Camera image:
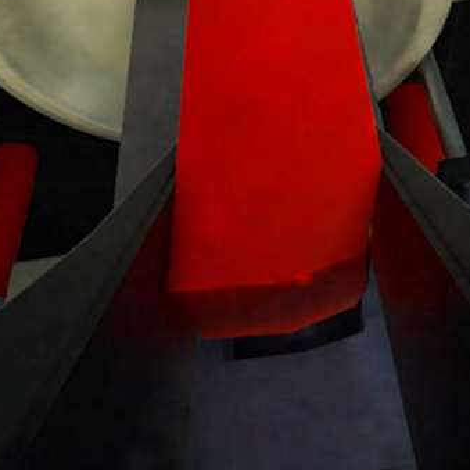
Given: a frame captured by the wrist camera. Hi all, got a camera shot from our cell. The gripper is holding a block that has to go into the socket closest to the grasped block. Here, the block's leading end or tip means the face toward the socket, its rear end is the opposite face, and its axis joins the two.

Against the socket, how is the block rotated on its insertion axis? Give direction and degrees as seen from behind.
Clockwise 2°
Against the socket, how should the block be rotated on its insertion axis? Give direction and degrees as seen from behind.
Anticlockwise 2°
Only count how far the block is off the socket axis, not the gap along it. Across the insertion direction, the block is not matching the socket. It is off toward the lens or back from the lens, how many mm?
Toward the lens, 1.9 mm.
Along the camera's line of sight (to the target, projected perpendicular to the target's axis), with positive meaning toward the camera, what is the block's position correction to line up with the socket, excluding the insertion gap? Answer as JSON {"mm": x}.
{"mm": -1.9}
